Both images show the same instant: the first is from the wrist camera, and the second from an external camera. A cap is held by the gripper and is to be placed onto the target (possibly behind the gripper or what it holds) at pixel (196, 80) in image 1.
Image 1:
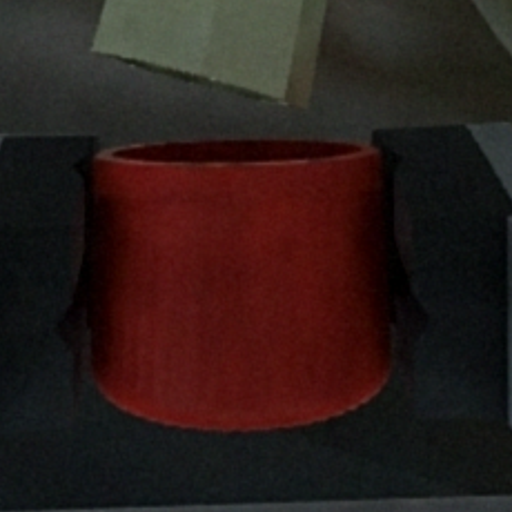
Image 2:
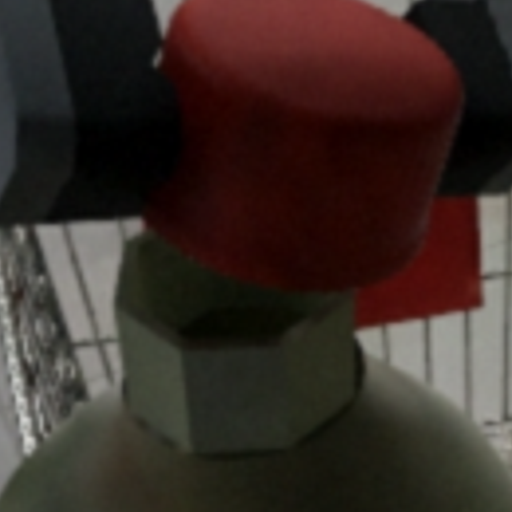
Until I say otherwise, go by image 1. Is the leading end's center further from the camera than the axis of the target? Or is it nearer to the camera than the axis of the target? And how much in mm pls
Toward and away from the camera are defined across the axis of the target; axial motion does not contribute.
2.2 mm nearer
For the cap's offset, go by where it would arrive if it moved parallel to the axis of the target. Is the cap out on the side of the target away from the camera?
No
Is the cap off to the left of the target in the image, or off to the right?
It's off to the right.
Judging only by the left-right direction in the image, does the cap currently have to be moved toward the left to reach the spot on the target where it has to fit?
Yes
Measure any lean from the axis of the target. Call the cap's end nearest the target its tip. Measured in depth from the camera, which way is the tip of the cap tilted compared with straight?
Toward the camera
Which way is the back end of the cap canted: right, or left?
It's canted right.
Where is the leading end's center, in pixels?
[236, 149]
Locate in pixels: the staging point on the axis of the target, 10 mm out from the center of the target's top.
[172, 179]
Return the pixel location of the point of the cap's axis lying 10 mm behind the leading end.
[239, 262]
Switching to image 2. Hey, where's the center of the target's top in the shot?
[237, 269]
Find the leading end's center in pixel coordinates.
[281, 200]
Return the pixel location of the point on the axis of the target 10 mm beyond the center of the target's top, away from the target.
[231, 193]
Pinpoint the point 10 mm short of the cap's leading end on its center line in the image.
[303, 121]
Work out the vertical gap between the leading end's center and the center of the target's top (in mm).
5.6
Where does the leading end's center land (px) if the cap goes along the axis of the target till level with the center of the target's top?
[283, 241]
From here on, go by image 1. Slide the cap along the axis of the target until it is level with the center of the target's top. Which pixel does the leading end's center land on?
[248, 93]
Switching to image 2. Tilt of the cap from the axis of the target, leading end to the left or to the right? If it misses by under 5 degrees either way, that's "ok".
Left
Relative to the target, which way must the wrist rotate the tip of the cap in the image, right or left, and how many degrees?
Right, 15 degrees
